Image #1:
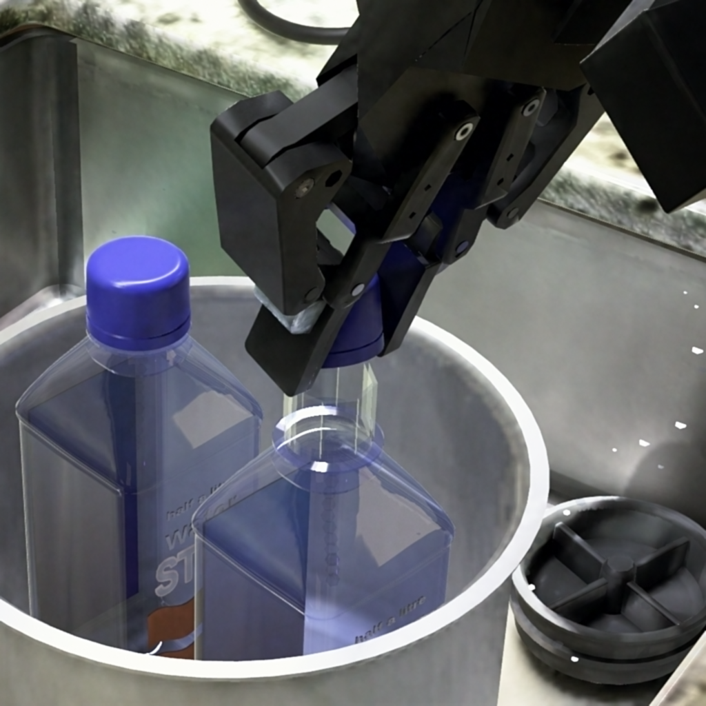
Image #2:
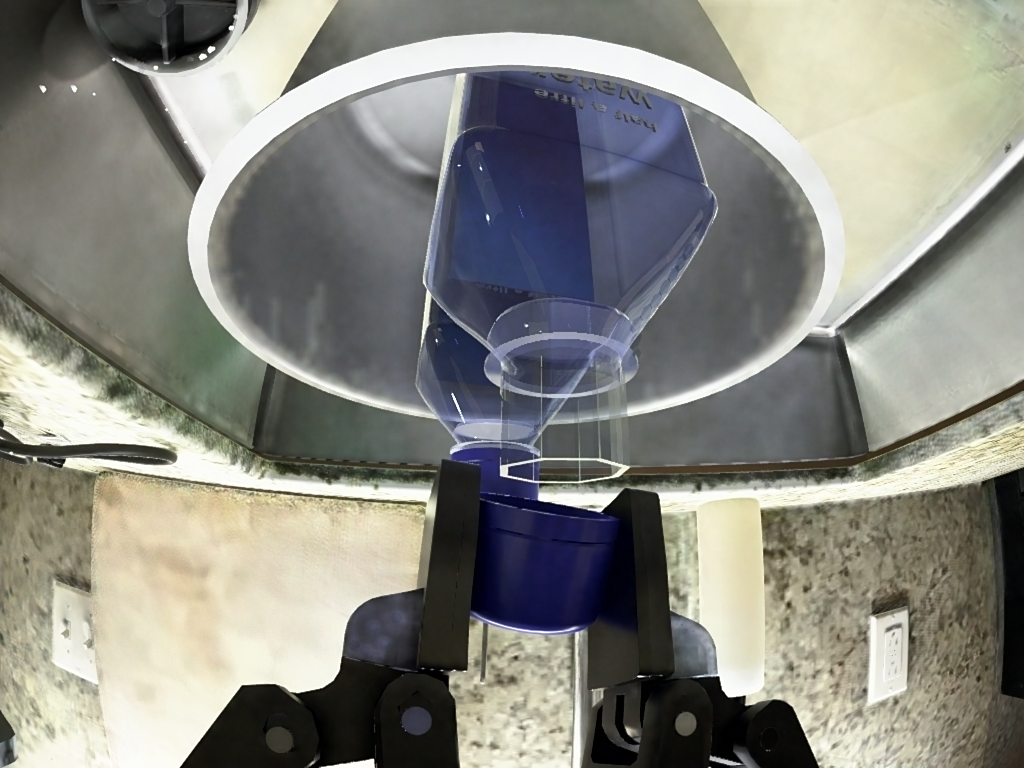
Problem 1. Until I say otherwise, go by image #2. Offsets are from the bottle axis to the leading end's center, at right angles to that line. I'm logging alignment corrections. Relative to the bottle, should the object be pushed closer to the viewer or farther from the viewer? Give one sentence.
It should be pushed closer to the viewer.
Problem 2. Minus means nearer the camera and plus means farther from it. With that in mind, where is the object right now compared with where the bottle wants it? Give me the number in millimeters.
+3.5 mm
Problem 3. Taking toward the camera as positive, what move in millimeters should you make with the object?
3.5 mm
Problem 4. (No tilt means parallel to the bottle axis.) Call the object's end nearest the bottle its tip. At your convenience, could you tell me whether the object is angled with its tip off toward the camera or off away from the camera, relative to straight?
Toward
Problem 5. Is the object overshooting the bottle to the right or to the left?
left
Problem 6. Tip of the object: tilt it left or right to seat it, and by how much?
Left by 10°
